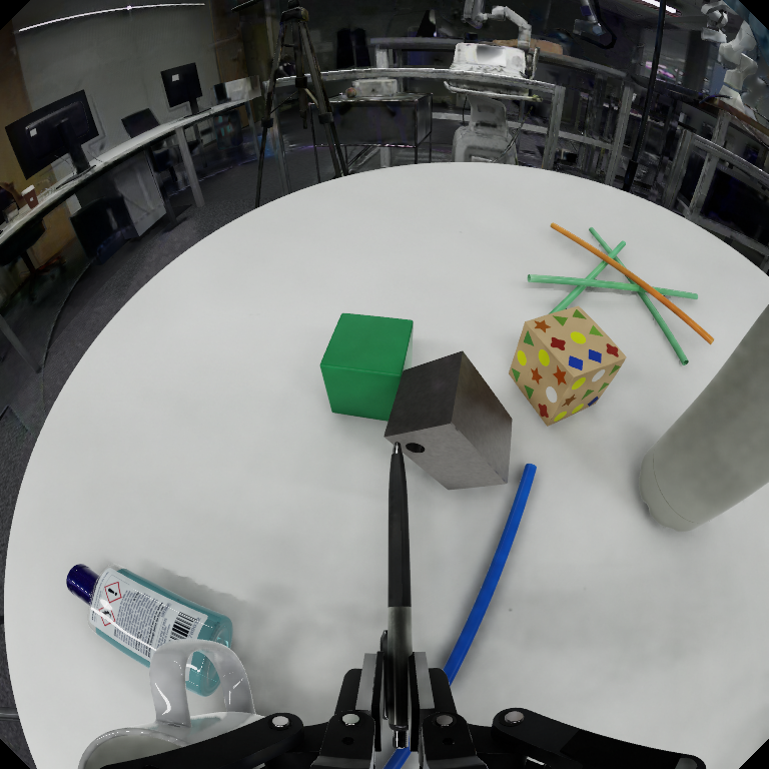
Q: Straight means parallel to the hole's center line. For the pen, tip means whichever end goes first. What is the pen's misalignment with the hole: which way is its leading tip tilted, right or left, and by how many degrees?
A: Left, 14.0 degrees
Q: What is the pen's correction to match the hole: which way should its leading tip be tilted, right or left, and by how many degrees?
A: Right, 14.0 degrees
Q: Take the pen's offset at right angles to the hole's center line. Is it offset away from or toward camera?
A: Toward
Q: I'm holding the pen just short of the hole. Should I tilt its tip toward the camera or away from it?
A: Toward the camera.
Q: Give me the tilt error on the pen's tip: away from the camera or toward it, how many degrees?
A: Away from the camera, 4.6°
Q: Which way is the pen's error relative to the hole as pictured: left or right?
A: Left
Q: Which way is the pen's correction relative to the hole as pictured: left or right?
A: Right
